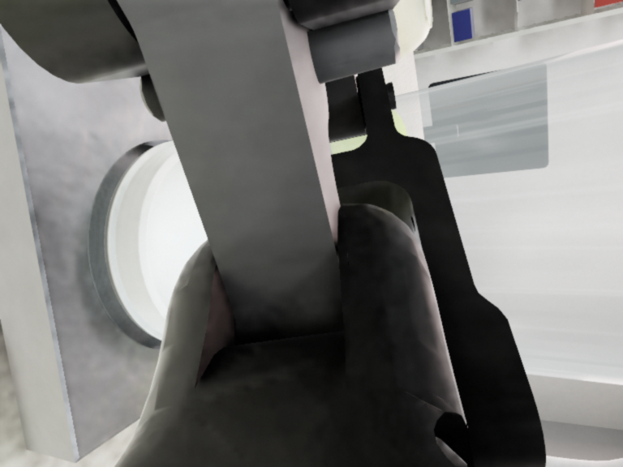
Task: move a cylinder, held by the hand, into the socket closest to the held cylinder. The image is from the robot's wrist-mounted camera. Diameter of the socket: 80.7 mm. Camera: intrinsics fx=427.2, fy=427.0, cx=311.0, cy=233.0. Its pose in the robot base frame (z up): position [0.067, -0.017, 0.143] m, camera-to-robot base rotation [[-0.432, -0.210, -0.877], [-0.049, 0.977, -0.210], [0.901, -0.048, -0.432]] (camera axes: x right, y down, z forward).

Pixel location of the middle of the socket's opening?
(180, 243)

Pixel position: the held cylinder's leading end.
(194, 241)

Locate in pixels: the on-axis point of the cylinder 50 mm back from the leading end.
(305, 238)

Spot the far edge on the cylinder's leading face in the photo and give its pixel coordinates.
(254, 238)

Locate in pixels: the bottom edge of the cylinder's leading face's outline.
(197, 341)

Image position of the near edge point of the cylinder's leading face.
(103, 245)

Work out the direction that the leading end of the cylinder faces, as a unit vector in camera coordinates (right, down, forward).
[-0.87, 0.03, 0.49]

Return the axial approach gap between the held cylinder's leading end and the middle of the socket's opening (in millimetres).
6 mm

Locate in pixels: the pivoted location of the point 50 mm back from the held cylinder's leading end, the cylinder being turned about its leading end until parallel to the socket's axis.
(310, 235)

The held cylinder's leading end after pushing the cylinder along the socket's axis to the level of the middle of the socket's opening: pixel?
(181, 242)

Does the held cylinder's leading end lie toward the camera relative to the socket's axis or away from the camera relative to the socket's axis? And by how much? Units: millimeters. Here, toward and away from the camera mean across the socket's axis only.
Away, 1 mm

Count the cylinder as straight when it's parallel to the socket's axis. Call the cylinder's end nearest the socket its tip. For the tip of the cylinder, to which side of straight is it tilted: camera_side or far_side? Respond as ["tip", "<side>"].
["tip", "far_side"]

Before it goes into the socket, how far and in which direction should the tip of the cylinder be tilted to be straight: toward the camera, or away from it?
4° toward the camera

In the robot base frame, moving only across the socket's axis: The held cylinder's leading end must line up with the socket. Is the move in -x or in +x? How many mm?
0 mm

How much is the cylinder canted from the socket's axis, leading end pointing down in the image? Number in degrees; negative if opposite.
-1

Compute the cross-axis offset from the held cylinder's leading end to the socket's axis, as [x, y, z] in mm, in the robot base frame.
[0.5, 0.7, 0.0]

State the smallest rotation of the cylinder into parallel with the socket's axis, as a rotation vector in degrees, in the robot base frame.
[2, -3, 0]

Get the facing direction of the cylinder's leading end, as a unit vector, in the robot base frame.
[-0.06, -0.03, -1.00]

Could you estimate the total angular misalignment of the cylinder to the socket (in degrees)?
4°
